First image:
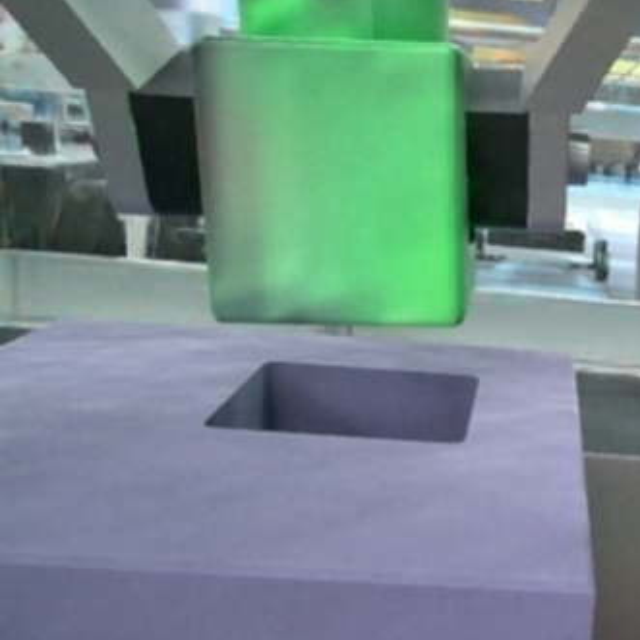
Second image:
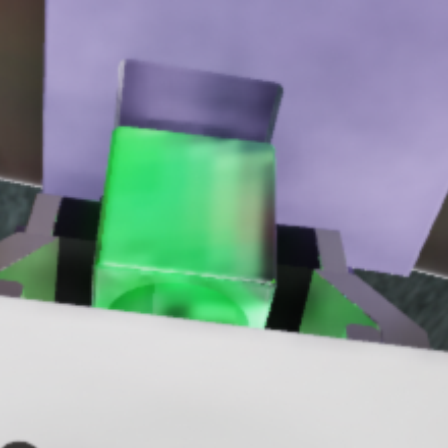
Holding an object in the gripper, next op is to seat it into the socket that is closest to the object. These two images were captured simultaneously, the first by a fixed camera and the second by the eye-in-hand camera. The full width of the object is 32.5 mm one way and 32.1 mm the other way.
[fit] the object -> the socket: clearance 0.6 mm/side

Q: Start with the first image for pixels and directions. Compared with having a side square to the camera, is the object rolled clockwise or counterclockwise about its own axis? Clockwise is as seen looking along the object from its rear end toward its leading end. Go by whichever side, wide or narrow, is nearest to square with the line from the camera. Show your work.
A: Across its leading end, its midline runs from (241, 302) to (471, 306)
Square to the camera, that would run from (238, 306) to (471, 303)
So it's rolled about 9° clockwise
=> Clockwise

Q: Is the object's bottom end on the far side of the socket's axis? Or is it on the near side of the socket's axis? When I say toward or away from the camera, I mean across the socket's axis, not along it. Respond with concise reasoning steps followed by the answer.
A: The first image: leading end at (357, 304), socket at (356, 398)
The second image: leading end at (186, 186), socket at (192, 130)
Let g be the gap along the axis, d the offset away from the first image's camera, and s the offset to the right in the first image
s ≈ 0.0 mm
In the first image it looks 13.3 mm out along the axis: 0.96 g + 0.29 d = 13.3
In the second image it looks 11.4 mm out along the axis: 0.69 g + 0.71 d + 0.11 s = 11.4
Solving: g = 12.7 mm, d = 3.7 mm
=> Far side

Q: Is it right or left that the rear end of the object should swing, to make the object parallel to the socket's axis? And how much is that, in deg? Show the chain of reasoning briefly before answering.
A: Leading end at (357, 304)
30 mm back along its center line: (348, 83)
If it were straight, that would be at (361, 83)
The difference has a component of 12.7 px left
At about 7.75 px/mm, that's 12.7 / 7.75 = 1.6 mm
Its rear end leans asin(1.6 / 30) = 3° that way, so its leading end points right
=> 3 degrees right

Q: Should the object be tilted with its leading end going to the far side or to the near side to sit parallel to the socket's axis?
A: Far side

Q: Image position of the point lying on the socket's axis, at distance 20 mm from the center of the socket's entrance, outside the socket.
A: (358, 258)

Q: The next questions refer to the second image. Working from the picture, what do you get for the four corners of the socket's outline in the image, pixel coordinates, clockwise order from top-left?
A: (119, 57), (285, 83), (257, 196), (109, 173)

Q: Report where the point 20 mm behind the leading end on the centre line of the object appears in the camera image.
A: (181, 263)

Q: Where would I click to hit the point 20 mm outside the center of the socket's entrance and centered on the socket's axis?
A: (182, 200)

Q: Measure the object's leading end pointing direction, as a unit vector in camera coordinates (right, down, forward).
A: [0.08, -0.78, 0.62]

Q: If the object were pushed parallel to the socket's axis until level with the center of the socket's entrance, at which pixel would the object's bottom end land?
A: (193, 142)

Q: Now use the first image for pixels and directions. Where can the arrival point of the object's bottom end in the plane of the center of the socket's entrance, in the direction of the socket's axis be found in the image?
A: (356, 391)
